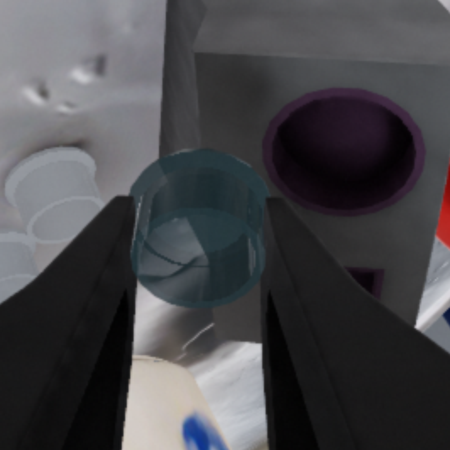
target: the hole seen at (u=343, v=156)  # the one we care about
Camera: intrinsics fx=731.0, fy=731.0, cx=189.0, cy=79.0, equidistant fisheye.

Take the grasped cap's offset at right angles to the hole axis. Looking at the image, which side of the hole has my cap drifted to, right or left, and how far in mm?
Left, 21 mm
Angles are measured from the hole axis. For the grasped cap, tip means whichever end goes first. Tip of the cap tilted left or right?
Left
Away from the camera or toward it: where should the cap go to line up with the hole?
Toward it
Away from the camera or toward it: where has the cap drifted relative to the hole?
Away from it
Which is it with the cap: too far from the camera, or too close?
Too far from the camera, 5 mm.
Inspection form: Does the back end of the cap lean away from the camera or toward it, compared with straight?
The back end leans 8° toward the camera.
